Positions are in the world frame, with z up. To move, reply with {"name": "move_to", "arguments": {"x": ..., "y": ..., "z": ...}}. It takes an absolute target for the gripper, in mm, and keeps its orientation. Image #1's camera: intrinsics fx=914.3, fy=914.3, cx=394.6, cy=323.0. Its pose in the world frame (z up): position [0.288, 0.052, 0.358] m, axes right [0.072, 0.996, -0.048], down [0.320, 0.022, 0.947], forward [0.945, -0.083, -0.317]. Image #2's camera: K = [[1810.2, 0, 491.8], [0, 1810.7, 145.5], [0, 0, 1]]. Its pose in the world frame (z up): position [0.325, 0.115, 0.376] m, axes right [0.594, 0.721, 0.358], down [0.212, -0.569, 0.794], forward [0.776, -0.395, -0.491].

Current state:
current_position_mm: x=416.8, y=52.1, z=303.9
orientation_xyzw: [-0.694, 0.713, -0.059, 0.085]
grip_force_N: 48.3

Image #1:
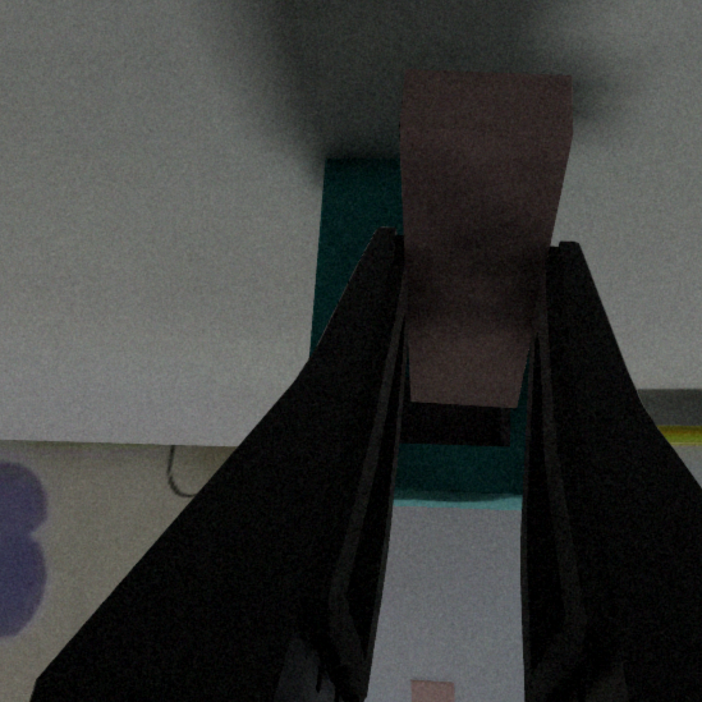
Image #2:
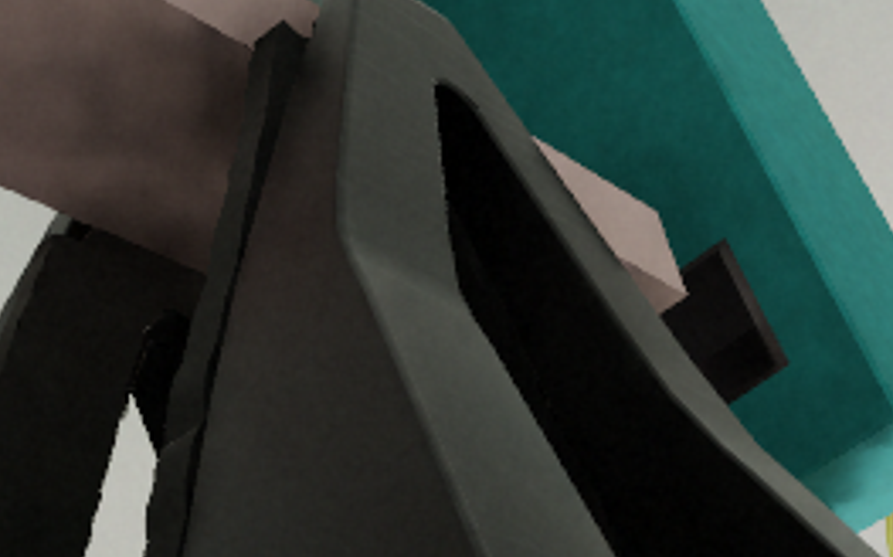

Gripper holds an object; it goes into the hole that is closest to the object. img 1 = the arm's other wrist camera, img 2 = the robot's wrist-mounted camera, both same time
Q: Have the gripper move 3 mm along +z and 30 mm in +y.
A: {"name": "move_to", "arguments": {"x": 416.8, "y": 82.1, "z": 306.9}}
